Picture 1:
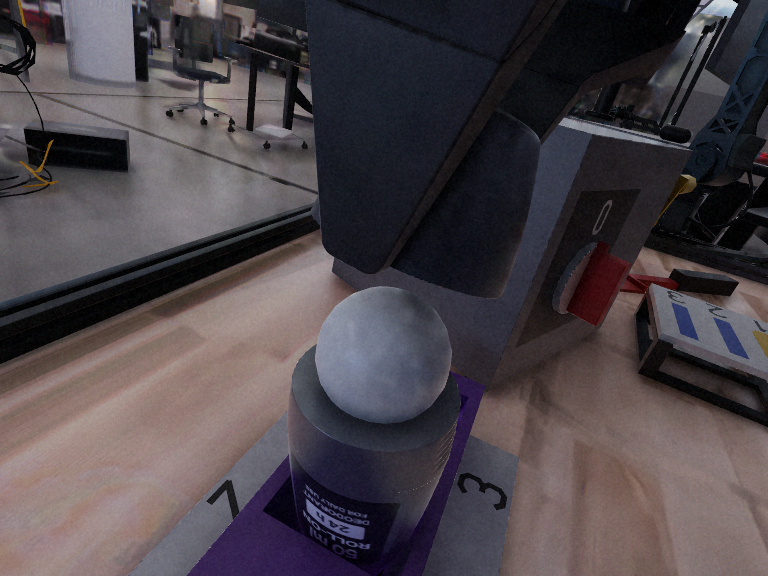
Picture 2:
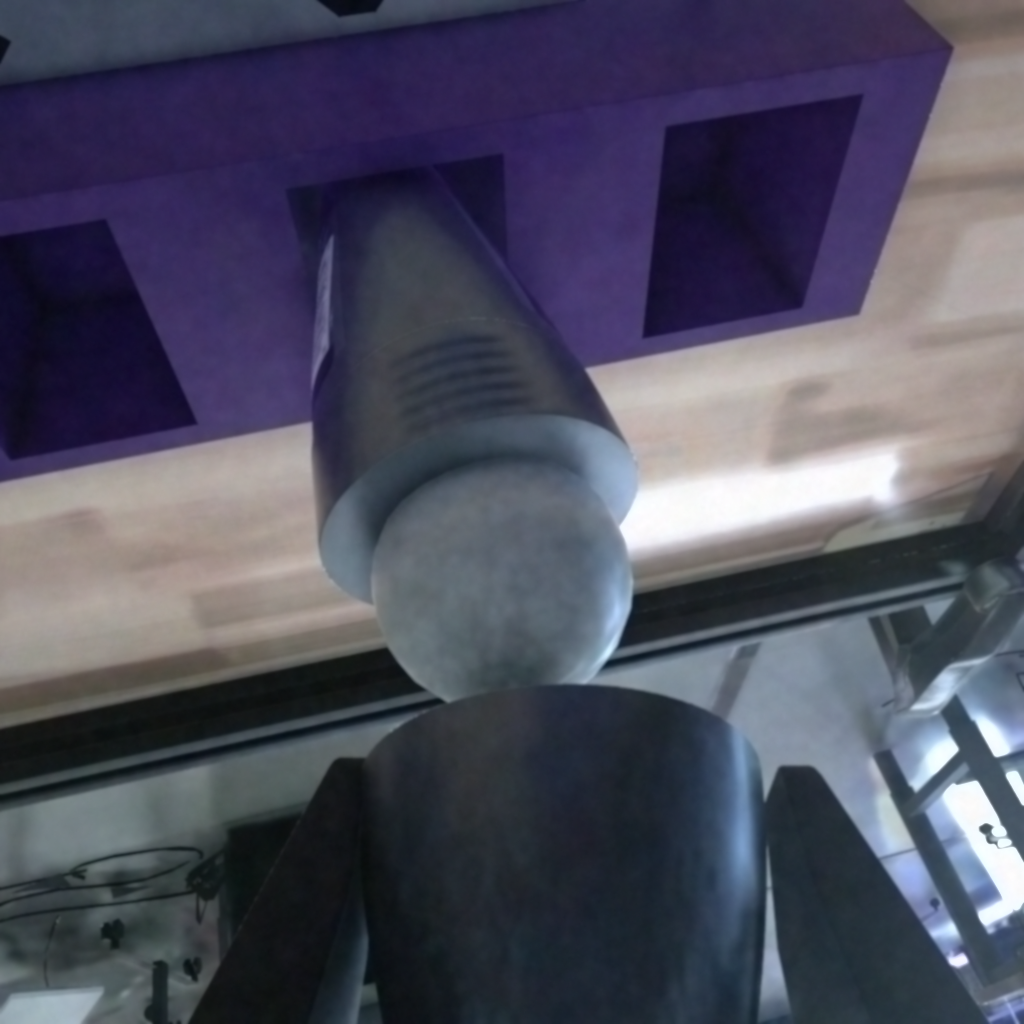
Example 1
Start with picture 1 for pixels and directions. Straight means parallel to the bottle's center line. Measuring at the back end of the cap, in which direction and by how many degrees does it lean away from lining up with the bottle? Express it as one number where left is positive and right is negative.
-10°

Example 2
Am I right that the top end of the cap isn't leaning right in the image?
No

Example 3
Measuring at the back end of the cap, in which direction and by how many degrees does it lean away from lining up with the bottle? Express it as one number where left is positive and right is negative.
-10°

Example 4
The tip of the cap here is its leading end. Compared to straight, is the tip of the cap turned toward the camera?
Yes

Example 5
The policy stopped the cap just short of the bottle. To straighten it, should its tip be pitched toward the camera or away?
Its tip should be pitched away from the camera.
